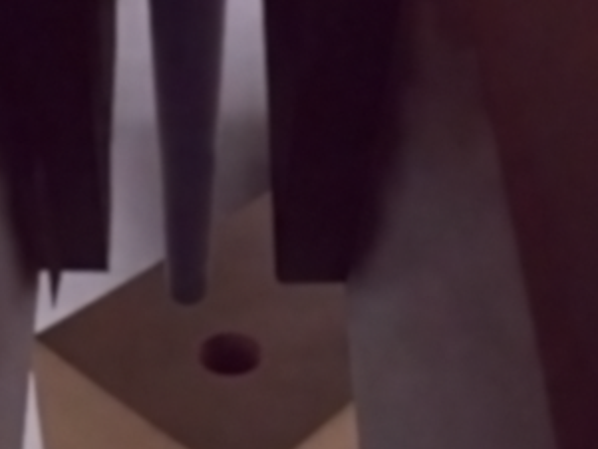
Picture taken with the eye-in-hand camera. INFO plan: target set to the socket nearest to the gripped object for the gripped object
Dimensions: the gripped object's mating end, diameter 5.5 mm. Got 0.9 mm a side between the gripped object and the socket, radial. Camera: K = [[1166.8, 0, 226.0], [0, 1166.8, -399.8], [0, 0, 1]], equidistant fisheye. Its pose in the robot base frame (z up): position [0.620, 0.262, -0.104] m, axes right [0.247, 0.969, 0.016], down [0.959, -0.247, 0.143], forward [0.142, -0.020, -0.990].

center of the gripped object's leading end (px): (188, 296)
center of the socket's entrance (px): (230, 354)
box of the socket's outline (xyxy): [197, 332, 263, 376]
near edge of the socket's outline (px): (230, 376)
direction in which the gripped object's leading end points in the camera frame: [-0.02, 0.90, 0.44]
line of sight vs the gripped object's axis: 30°
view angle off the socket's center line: 45°
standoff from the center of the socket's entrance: 12.4 mm
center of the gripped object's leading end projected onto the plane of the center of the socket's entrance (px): (189, 375)
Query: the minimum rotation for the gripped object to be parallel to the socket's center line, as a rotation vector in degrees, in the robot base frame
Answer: [-4, -17, 1]
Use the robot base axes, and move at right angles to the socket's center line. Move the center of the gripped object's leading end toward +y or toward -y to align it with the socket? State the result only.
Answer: +y
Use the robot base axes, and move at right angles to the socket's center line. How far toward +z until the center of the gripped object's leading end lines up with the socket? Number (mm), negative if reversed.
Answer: -3.5
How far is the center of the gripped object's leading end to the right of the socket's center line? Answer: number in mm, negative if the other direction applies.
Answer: -4.5
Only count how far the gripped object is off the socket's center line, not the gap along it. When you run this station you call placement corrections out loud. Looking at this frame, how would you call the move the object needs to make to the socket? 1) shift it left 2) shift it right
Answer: 2
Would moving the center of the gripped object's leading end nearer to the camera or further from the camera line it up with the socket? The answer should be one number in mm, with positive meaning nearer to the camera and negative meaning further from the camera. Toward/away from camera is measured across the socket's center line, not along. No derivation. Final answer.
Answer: -3.5
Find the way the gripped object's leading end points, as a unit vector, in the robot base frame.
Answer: [0.92, -0.25, -0.31]
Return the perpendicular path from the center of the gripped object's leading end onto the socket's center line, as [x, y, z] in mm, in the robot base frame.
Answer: [1.1, 4.3, -3.5]
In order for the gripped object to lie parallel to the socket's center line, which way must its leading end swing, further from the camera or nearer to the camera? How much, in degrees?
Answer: nearer, 18°
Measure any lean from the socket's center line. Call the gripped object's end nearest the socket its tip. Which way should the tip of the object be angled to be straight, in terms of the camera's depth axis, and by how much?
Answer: Toward the camera, 18°
